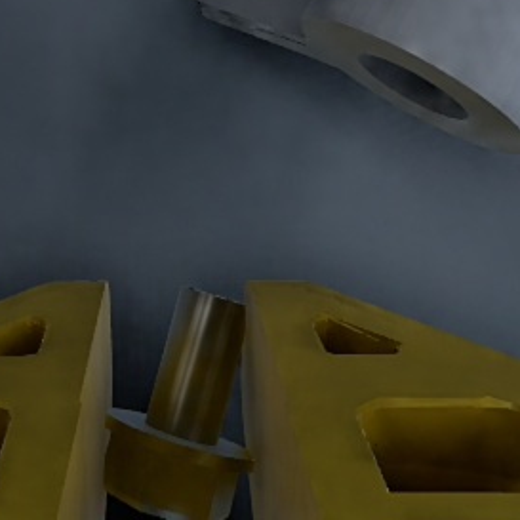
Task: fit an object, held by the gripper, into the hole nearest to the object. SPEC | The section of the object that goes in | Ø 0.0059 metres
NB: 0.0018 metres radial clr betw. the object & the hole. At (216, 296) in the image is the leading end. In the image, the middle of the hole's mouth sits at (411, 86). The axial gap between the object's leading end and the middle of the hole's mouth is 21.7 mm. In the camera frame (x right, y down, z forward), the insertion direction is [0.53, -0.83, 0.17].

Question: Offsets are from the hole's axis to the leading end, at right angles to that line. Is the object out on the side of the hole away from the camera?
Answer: Yes

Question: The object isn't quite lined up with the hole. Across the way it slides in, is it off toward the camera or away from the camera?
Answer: away

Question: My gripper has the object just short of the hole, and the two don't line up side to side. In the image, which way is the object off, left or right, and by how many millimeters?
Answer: Left, 4.9 mm

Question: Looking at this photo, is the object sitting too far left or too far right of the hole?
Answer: It's sitting too far left.

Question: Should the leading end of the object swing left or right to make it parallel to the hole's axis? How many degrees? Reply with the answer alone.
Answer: Right, 16°

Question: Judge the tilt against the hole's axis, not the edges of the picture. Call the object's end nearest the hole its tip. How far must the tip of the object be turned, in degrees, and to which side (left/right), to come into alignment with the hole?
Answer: 16 degrees, right
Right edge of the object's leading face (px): (252, 306)
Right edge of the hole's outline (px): (467, 118)
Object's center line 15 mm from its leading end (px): (167, 484)
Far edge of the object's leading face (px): (217, 295)
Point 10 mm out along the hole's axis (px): (347, 197)
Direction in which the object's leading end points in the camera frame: [0.28, -0.93, 0.22]
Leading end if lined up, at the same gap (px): (270, 332)
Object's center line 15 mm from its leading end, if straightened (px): (119, 461)
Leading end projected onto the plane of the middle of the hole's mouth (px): (348, 72)
